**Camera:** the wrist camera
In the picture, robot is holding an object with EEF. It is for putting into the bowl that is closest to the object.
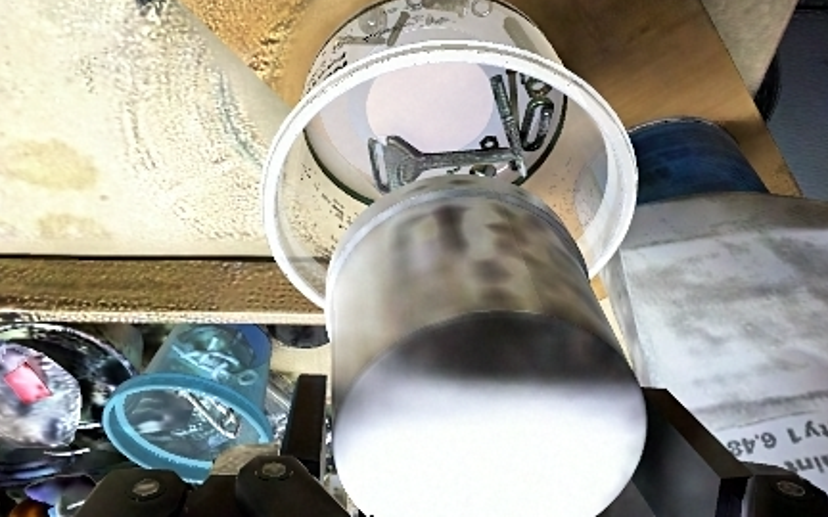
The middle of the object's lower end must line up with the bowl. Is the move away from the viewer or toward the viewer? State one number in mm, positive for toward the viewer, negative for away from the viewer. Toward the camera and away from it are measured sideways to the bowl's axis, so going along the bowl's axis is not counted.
-0.2

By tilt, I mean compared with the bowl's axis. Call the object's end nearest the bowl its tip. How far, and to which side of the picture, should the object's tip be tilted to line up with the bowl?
4° to the right

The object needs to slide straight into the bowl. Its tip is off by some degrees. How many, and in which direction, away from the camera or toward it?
16 degrees, away from the camera.
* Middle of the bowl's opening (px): [443, 217]
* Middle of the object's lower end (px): [453, 292]
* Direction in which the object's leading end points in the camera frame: [-0.01, -0.42, 0.91]
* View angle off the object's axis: 32 degrees
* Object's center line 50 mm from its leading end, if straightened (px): [473, 458]
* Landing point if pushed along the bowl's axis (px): [443, 217]
